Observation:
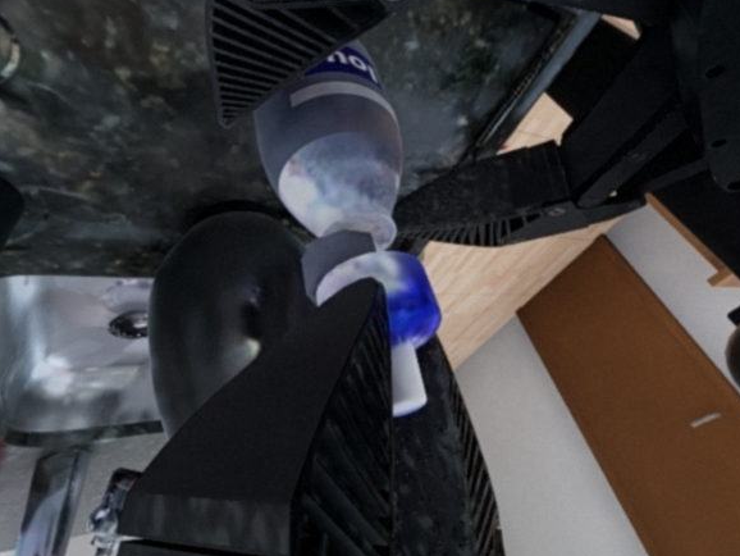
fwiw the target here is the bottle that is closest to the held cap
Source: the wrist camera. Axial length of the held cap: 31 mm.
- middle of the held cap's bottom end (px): [370, 284]
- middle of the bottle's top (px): [349, 287]
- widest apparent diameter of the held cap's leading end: 112 px
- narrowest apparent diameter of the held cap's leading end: 58 px
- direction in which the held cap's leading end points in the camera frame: [-0.23, -0.66, 0.71]
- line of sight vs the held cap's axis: 60°
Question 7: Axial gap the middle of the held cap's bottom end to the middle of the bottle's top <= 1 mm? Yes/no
no
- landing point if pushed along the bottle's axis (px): [366, 267]
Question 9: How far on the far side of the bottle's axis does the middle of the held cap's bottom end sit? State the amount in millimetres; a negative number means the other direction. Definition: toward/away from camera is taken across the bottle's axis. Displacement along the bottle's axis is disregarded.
-7.4
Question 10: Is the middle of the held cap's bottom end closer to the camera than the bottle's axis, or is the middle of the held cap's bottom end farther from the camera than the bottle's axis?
closer
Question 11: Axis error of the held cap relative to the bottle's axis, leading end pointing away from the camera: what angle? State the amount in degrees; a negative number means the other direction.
0
